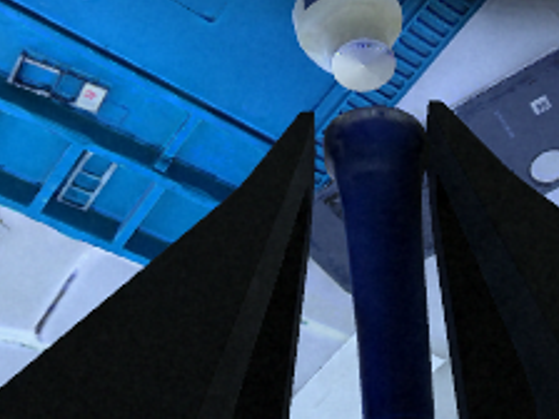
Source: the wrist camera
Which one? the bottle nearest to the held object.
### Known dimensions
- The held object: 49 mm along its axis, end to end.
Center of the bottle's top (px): (363, 66)
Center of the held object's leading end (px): (374, 138)
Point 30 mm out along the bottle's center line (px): (376, 141)
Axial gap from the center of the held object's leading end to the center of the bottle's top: 28.9 mm
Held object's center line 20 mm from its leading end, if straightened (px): (386, 214)
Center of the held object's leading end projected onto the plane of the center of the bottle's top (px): (362, 66)

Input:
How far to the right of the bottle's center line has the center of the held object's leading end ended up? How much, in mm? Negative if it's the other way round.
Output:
-0.2

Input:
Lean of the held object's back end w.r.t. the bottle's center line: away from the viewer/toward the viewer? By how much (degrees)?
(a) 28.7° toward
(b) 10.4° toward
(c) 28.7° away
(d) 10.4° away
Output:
d

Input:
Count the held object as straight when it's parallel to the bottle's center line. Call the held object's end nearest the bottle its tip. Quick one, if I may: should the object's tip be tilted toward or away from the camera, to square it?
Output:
Away

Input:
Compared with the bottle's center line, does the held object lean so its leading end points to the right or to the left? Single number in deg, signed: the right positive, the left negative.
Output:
3.2

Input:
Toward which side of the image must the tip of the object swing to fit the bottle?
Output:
Left
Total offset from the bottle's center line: 0.3 mm
